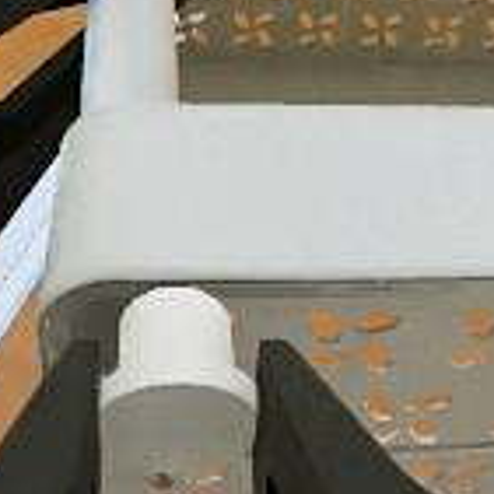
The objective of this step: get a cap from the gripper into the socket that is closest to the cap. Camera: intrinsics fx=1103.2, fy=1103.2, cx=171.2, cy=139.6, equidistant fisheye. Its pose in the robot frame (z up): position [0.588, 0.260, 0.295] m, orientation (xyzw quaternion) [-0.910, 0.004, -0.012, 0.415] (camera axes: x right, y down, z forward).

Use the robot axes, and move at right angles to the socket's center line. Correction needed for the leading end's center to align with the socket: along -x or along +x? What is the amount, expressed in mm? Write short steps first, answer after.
Move right ≈ -6.6 mm, along [1.00, 0.00, 0.01]
Move to the far side ≈ 6.0 mm, along [0.01, 0.00, -1.00]
x: -6.6 × 1.0 + 6.0 × 0.01 = -6.5 mm
Answer: 6.5 mm -x
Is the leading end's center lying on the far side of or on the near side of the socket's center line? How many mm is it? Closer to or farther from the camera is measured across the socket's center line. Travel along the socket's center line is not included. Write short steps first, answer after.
Leading end at (175, 319), socket at (120, 334)
Gap along the axis ≈ 2.6 mm
Pushed straight in, it lands at (174, 302)
Its miss has a component of 31.3 px to the near side
Scale that way ≈ 5.25 px/mm
Offset = 31.3 / 5.25 = 6.0 mm
Answer: 6.0 mm to the near side
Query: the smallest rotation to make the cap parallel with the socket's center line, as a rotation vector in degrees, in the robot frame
[-1, 0, 0]
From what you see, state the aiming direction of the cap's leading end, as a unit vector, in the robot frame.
[0.00, 1.00, 0.01]
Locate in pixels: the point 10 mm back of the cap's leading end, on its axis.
(176, 388)
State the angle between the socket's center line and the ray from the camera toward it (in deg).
51
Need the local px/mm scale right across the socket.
8.1
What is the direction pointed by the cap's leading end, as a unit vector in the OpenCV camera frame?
[-0.01, -0.67, 0.75]
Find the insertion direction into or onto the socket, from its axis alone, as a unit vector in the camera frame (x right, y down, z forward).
[-0.02, -0.66, 0.75]
